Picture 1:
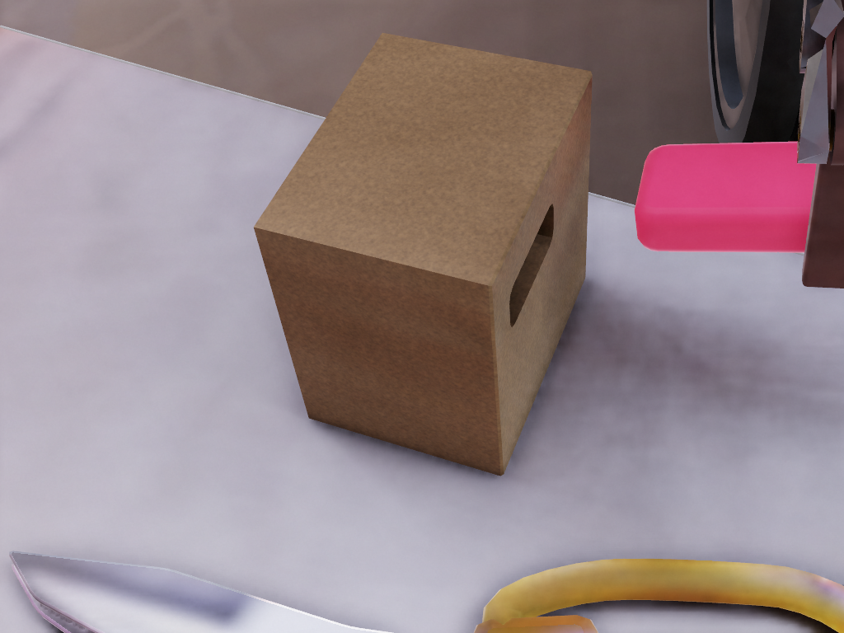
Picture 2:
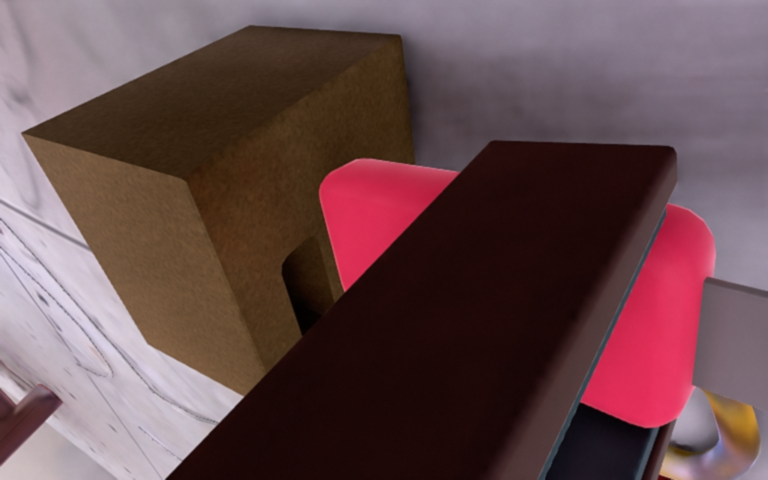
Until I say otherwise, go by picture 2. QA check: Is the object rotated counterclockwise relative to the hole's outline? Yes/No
No
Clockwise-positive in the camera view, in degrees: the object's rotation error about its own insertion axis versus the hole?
6.2°
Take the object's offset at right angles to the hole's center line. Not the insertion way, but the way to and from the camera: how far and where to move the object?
19.7 mm farther from the camera
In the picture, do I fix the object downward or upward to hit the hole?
Fix it downward in the picture.
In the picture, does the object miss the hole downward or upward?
It misses upward in the picture.
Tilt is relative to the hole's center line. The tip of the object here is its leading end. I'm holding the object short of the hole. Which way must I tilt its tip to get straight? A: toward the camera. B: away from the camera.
A
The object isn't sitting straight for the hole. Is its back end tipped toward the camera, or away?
Toward
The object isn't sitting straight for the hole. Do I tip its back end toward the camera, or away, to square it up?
Away
